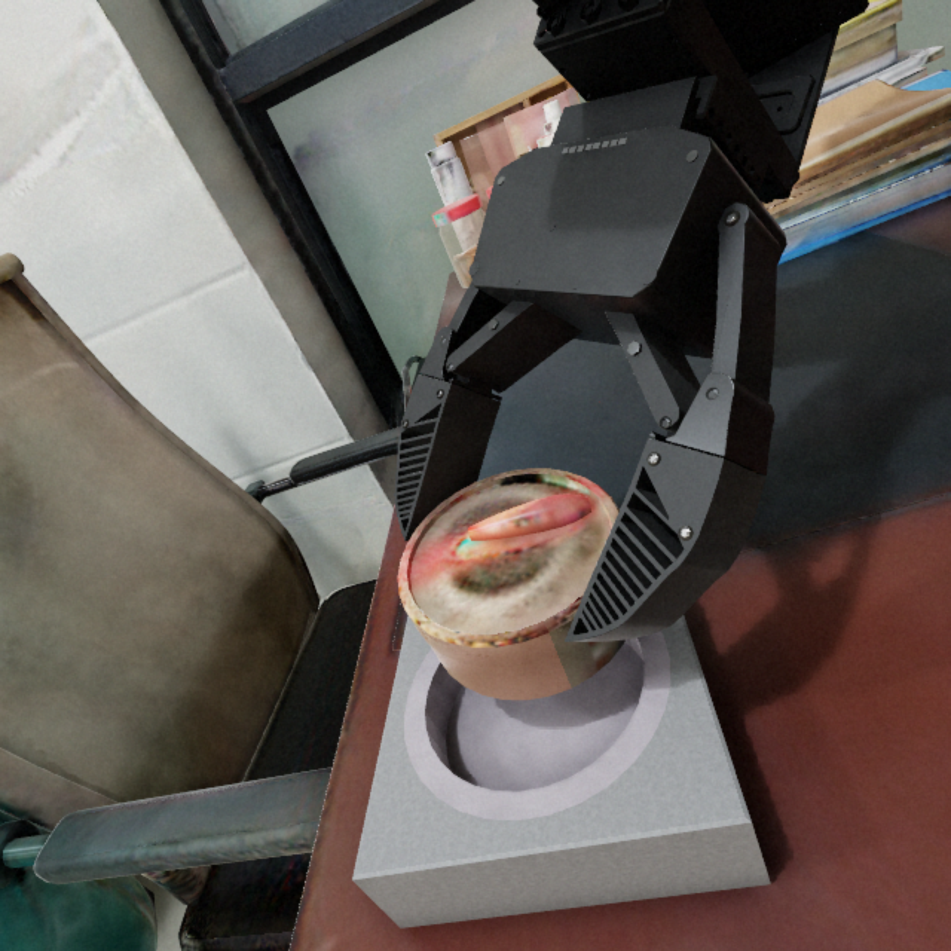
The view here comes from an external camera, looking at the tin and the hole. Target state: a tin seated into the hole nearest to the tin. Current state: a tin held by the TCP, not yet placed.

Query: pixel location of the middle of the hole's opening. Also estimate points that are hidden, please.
(529, 678)
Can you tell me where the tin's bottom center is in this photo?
(530, 604)
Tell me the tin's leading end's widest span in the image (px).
211
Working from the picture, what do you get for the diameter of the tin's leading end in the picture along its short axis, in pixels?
165
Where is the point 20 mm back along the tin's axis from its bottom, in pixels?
(515, 568)
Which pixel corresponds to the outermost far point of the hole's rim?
(496, 609)
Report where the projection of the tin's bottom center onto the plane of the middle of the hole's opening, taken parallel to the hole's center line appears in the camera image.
(539, 621)
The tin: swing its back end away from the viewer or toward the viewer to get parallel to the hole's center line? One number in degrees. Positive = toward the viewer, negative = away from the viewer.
-8.1
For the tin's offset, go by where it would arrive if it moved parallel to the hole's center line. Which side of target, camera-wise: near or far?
Far.
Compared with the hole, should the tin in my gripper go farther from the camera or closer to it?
It should go closer to the camera.
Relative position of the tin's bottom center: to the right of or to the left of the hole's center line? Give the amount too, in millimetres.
12.4 mm right
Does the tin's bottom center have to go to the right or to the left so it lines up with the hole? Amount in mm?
12.4 mm left
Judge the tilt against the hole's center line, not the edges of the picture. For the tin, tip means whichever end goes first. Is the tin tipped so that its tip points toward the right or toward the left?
Its tip points toward the left.
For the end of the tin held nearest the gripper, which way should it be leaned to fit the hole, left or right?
left
